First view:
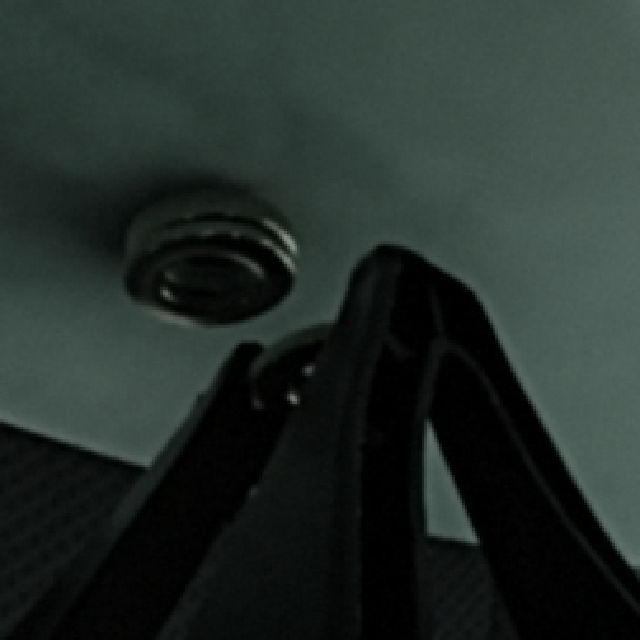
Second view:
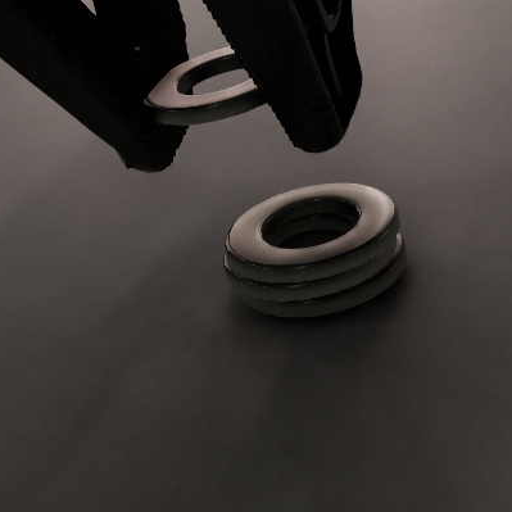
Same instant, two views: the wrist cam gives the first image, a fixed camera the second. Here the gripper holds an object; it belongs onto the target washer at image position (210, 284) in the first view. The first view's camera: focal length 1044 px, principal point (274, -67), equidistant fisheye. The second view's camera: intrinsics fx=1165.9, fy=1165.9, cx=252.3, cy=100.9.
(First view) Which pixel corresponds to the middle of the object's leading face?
(339, 370)

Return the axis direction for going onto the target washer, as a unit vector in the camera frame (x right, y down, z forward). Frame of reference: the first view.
[-0.07, -0.60, 0.79]

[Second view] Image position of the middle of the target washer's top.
(309, 221)

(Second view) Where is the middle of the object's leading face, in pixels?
(226, 88)

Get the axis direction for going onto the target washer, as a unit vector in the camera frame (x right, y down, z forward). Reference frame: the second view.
[0.22, 0.91, 0.35]

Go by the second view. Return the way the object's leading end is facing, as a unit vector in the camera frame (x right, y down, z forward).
[0.28, 0.90, 0.34]

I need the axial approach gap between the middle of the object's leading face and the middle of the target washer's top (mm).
13.2 mm

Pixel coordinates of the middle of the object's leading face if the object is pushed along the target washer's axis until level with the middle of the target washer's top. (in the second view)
(251, 188)

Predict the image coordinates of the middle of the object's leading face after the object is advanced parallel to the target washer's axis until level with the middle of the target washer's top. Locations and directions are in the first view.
(326, 270)

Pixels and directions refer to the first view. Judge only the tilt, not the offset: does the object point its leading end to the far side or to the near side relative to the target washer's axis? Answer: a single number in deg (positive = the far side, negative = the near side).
3.0

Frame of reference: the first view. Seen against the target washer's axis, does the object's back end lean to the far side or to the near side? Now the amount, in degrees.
near side, 3.0°

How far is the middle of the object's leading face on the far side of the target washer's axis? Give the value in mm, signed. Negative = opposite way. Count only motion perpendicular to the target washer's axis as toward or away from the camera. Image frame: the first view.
-1.0

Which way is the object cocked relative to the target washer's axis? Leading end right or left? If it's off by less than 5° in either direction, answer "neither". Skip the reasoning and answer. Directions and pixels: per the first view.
neither

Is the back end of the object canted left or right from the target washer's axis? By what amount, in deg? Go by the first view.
right, 1.2°
